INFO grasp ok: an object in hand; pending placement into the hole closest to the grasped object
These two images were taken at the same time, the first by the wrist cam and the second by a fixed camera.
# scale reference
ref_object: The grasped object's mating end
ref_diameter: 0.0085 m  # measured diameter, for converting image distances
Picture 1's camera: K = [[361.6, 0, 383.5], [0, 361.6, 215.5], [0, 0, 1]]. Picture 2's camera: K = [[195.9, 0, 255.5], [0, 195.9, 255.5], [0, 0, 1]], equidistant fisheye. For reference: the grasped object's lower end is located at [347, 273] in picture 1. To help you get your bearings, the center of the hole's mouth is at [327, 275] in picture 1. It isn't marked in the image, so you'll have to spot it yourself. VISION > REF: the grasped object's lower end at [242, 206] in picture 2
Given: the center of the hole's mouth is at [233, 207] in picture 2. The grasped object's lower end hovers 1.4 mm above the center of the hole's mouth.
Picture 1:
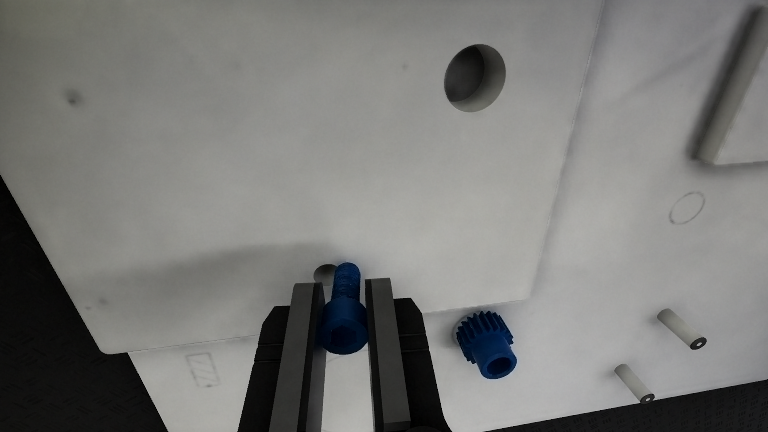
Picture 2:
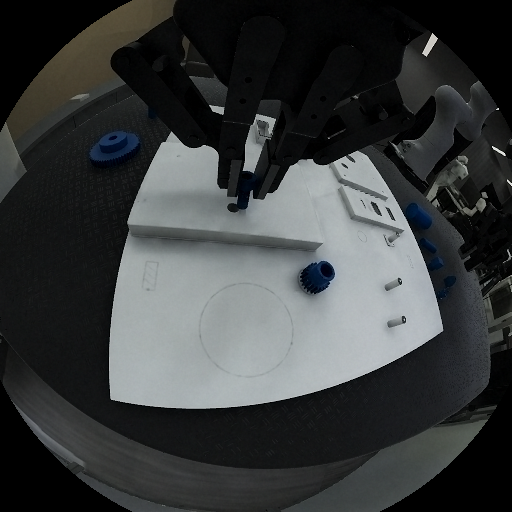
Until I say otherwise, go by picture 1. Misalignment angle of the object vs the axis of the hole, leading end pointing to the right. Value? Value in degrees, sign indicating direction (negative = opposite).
+7

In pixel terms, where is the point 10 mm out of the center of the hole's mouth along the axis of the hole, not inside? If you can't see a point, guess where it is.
[328, 296]

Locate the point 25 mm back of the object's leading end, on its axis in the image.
[344, 329]

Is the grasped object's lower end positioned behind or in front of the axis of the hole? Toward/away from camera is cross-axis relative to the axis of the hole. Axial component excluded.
in front

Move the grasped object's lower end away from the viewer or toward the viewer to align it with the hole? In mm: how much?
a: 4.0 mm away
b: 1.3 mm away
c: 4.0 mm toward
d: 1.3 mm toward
b

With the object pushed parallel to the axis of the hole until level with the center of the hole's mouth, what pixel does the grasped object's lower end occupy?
[347, 270]

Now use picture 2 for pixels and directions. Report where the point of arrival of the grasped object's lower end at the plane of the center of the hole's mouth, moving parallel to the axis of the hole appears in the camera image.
[241, 207]

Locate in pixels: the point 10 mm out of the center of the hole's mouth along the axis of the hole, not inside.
[236, 198]

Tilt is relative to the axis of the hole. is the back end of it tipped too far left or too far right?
left

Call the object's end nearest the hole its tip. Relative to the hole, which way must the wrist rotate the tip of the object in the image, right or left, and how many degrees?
Left, 7 degrees

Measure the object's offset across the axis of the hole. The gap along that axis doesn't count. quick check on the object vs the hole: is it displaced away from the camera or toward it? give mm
away from the camera, 3.0 mm

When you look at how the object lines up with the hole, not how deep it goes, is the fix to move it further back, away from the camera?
No

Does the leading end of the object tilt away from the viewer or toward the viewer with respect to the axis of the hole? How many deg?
0°
